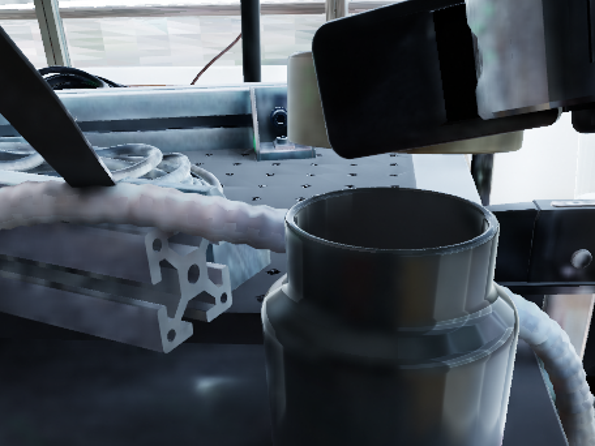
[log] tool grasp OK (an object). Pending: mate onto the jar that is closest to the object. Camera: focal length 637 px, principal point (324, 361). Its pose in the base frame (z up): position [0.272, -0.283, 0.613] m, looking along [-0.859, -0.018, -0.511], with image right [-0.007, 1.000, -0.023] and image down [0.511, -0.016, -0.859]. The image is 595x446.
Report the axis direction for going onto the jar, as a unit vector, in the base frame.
[0.00, 0.00, -1.00]

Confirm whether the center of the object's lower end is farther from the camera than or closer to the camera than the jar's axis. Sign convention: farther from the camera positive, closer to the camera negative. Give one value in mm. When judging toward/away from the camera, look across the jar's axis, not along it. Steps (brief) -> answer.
Bottom at (401, 144), jar at (389, 213)
Gap along the axis ≈ 13.3 mm
Pushed straight on, it lands at (399, 206)
Its miss has a component of 7.4 px farther from the camera
Scale that way ≈ 1.41 px/mm
Offset = 7.4 / 1.41 = 5.2 mm
=> 5.2

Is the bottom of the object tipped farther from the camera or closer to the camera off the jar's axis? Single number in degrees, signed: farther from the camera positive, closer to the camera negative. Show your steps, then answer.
If it were straight, the object would be seen about 78° from end-on
It's seen about 86° from end-on
Its top leans 86 - 78 = 8° farther from the camera, so its bottom points closer to the camera
=> -8

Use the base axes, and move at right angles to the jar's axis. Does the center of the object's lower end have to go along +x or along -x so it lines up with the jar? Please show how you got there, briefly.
Move right ≈ -2.0 mm, along [0.10, 1.00, 0.00]
Move farther from the camera ≈ -5.3 mm, along [-1.00, 0.10, 0.00]
x: -2.0 × 0.1 + -5.3 × -1.0 = 5.1 mm
=> +x

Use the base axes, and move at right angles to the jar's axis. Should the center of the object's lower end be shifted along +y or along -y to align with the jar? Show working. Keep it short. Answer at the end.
Move right ≈ -2.0 mm, along [0.10, 1.00, 0.00]
Move farther from the camera ≈ -5.3 mm, along [-1.00, 0.10, 0.00]
y: -2.0 × 1.0 + -5.3 × 0.1 = -2.5 mm
=> -y

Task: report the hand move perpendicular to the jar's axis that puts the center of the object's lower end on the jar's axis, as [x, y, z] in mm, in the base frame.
[5.0, -2.5, 0.0]

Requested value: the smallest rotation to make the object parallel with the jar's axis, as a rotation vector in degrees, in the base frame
[2, 8, 0]

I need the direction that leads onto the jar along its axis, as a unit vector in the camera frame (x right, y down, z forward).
[0.02, 0.86, 0.51]

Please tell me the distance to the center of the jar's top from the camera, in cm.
14.1 cm

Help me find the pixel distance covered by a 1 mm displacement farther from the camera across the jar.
1.5
